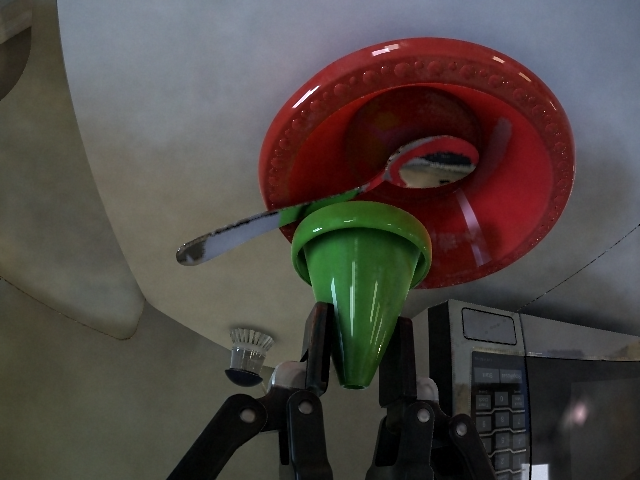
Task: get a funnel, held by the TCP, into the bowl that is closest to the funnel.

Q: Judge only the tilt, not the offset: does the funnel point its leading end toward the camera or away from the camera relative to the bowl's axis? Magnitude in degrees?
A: 0 degrees
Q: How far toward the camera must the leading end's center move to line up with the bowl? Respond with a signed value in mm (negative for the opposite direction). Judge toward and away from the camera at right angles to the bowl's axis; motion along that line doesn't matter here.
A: 22.8
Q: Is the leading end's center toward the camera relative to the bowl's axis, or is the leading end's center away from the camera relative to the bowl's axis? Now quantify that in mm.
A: 22.8 mm away
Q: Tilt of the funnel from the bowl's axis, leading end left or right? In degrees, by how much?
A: 1 degree left
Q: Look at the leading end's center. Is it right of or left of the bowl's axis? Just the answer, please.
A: Left
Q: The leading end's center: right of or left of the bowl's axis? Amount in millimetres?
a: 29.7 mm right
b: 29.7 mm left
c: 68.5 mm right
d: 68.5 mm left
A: b
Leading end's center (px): [361, 248]
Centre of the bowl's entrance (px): [423, 213]
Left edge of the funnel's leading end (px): [295, 249]
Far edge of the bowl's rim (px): [414, 287]
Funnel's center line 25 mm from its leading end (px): [360, 291]
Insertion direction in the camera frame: [0.13, -0.79, 0.60]
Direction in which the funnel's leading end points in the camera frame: [0.11, -0.79, 0.61]
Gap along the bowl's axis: 2.0 mm
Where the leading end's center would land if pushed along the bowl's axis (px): [362, 245]
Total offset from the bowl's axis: 37.5 mm
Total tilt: 1 degree
